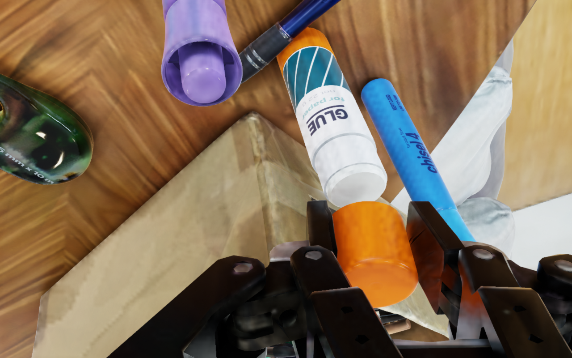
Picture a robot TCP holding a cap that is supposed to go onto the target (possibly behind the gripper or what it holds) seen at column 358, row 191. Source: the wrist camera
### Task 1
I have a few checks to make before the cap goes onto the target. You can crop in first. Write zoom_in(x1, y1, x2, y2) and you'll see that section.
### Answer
zoom_in(220, 140, 430, 350)
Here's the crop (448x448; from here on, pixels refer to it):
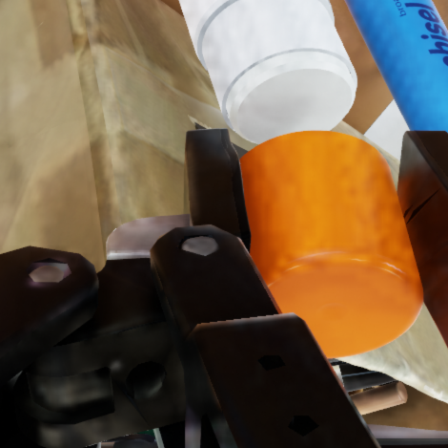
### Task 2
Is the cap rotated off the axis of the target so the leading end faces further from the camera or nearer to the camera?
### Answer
Further
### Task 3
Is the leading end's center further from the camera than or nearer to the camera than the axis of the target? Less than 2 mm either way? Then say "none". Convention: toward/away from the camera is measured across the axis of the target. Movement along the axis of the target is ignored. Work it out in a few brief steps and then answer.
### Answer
Leading end at (308, 186), target at (295, 109)
Gap along the axis ≈ 15.0 mm
Pushed straight on, it lands at (283, 119)
Its miss has a component of 5.1 px further from the camera
Scale that way ≈ 3.48 px/mm
Offset = 5.1 / 3.48 = 1.5 mm
Answer: none
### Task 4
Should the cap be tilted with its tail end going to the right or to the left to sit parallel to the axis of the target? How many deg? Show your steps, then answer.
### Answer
Leading end at (308, 186)
20 mm back along its center line: (324, 284)
If it were straight, that would be at (345, 288)
The difference has a component of 18.4 px to the left
At about 6.54 px/mm, that's 18.4 / 6.54 = 2.8 mm
Its tail end leans asin(2.8 / 20) = 8° that way, so its leading end points to the right
Answer: 8° right
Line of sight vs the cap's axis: 49°
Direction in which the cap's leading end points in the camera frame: [0.00, -0.67, 0.74]
